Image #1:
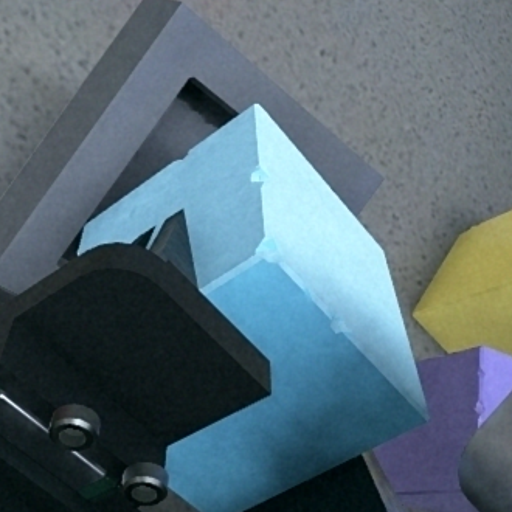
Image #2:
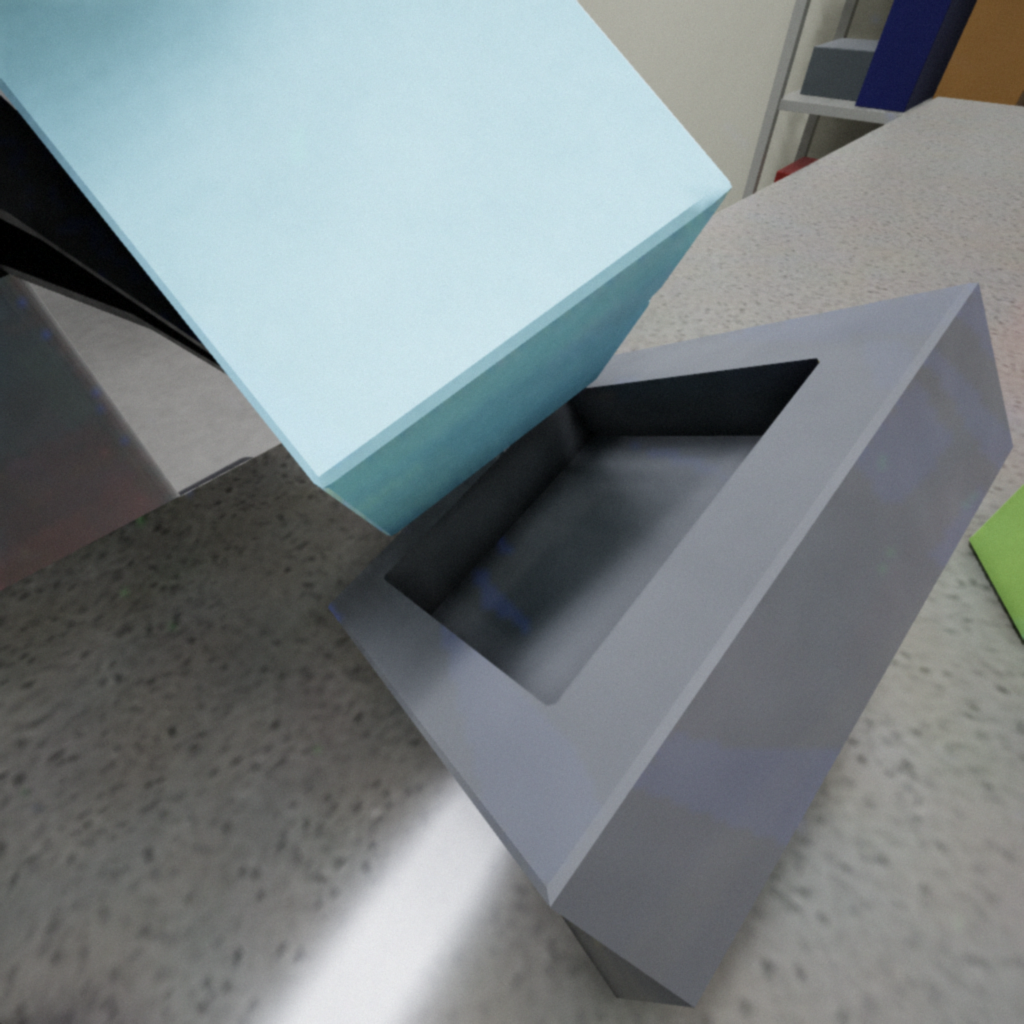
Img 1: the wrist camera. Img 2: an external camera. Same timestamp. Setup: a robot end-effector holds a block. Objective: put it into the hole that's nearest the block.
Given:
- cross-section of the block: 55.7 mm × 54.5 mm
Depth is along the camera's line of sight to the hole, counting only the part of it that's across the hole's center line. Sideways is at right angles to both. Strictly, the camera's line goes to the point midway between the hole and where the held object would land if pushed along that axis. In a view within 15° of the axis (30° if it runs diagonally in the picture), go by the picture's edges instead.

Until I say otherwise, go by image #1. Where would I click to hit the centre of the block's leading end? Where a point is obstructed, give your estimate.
(234, 237)

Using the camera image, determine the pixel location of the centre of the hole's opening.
(204, 226)

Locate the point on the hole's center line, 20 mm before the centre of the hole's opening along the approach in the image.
(235, 251)

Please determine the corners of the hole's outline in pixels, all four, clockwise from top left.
(191, 74), (336, 192), (215, 358), (55, 264)

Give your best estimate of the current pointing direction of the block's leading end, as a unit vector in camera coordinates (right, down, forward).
[0.01, -0.57, 0.82]

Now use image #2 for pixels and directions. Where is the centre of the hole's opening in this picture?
(559, 489)

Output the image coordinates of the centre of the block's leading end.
(514, 411)

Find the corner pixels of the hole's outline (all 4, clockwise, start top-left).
(563, 391), (823, 357), (550, 709), (382, 578)

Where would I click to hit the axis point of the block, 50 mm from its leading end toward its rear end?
(310, 161)

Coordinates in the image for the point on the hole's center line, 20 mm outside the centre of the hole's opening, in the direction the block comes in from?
(490, 395)

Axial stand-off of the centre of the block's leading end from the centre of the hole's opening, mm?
16.3 mm

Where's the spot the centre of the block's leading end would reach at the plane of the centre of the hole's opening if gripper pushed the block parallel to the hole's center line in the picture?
(570, 489)

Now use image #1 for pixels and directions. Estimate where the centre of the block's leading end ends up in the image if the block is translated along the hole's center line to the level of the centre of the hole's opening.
(209, 217)

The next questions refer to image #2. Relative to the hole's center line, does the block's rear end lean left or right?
Left

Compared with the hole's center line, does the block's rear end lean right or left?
Left

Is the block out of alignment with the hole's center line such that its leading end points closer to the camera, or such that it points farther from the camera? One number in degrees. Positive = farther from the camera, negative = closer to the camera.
-27

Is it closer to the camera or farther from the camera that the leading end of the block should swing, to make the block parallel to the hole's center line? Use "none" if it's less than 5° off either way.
Farther

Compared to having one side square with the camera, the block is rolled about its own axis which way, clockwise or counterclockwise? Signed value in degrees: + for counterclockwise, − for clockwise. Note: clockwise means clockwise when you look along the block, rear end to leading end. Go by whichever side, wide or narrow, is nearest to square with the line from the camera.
17

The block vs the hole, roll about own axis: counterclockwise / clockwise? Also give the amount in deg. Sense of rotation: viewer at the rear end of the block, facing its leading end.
Clockwise, 9°

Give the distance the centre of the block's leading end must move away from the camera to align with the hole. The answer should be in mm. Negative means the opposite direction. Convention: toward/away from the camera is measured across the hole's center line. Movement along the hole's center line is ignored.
2.3
